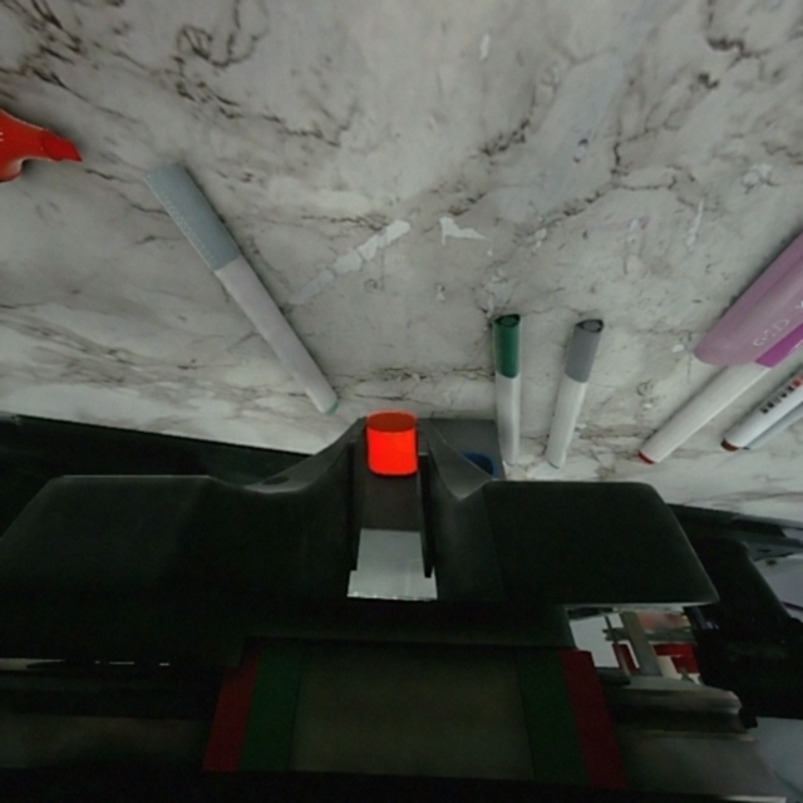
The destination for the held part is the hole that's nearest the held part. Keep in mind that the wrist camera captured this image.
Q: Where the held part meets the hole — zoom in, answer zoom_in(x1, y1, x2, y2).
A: zoom_in(320, 400, 450, 530)
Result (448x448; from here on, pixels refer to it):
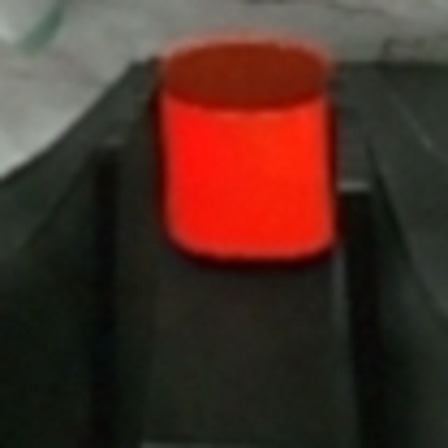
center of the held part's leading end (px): (254, 212)
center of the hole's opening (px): (254, 222)
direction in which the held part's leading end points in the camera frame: [0.03, 0.76, 0.65]
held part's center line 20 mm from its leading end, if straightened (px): (248, 139)
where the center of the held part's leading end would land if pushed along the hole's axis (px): (257, 240)
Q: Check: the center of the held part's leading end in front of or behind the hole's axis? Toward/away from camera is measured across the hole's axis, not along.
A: in front
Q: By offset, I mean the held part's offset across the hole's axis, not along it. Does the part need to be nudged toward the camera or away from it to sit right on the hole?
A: Away from it
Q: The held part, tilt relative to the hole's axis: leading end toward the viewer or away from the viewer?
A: toward
